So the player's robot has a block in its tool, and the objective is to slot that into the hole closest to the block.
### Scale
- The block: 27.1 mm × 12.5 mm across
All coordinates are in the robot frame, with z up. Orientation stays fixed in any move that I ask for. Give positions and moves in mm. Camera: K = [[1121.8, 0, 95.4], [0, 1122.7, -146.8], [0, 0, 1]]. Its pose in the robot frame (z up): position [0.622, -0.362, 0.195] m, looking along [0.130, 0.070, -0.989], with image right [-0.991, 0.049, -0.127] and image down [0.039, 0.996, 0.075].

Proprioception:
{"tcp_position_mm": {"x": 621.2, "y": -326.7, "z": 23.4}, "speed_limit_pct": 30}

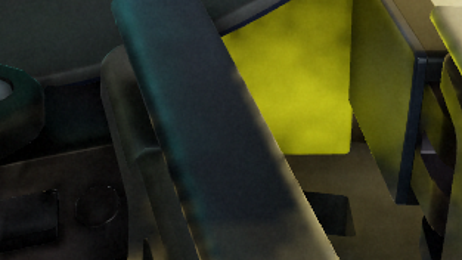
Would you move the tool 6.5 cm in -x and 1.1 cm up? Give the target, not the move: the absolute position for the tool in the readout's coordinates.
{"x": 556.2, "y": -326.7, "z": 34.4}

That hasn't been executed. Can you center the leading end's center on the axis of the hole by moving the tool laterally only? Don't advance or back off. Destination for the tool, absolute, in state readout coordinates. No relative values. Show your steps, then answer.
Now at {"x": 621.2, "y": -326.7, "z": 23.4}
Move by {"x": 0.1, "y": 0.0, "z": 6.0}
x: 621.2 + 0.1 = 621.3
y: -326.7 + 0.0 = -326.7
z: 23.4 + 6.0 = 29.4
Answer: {"x": 621.3, "y": -326.7, "z": 29.4}
